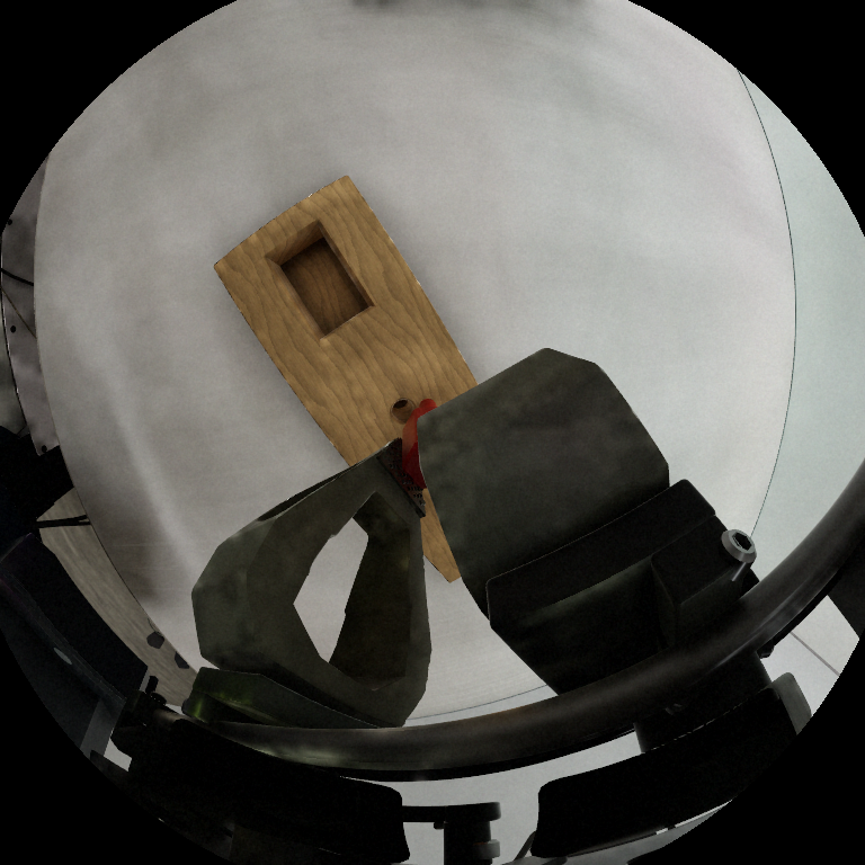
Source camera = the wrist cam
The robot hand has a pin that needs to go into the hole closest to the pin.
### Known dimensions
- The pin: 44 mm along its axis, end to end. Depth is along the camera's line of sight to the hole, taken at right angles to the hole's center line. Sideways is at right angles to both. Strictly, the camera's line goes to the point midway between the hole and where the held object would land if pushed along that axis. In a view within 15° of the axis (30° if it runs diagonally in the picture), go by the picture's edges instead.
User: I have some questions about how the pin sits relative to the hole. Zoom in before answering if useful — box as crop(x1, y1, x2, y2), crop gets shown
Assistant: crop(350, 340, 470, 460)
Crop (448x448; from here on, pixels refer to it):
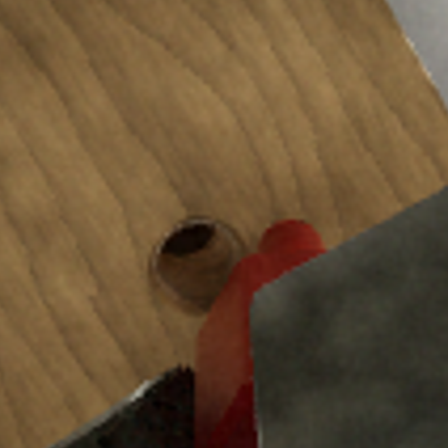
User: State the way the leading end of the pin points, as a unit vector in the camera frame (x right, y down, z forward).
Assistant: [-0.07, -0.49, 0.87]
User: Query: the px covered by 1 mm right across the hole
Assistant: 9.4
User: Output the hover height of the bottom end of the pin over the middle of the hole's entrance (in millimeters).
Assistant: 2 mm
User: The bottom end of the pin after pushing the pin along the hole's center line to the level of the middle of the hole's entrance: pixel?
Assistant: [285, 227]
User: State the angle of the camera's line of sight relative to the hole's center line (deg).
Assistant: 16°
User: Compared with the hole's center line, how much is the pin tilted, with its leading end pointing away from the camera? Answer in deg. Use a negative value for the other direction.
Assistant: -7
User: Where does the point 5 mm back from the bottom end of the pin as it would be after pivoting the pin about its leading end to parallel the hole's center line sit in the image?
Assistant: [296, 242]
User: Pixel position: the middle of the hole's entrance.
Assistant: [199, 267]
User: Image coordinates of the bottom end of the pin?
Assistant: [287, 231]
